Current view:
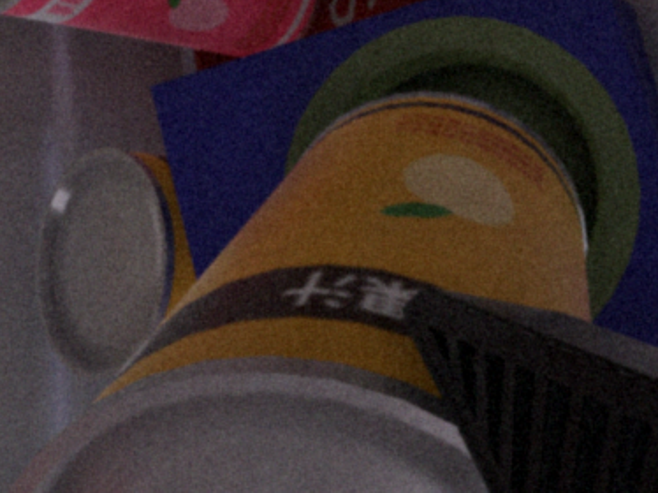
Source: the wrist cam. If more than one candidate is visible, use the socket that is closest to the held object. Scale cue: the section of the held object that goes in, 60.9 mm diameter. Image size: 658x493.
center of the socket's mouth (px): (458, 192)
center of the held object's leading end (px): (431, 239)
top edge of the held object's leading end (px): (423, 90)
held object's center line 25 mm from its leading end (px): (411, 302)
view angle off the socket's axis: 5 degrees
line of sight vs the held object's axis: 26 degrees

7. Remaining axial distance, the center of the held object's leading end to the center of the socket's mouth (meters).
Unclear when looking along the axis: probably 0.0040 to 0.0240 m. A side view would settle it.
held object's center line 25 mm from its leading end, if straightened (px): (413, 246)
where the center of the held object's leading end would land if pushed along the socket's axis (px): (442, 235)

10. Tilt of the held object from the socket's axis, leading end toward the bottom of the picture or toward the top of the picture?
up

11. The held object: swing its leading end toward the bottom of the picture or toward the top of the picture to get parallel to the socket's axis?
down

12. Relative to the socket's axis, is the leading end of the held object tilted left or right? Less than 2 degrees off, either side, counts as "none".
none

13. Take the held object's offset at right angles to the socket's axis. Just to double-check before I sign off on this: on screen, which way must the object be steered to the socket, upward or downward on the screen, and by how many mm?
Upward, 9.5 mm

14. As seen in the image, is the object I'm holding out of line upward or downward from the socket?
downward
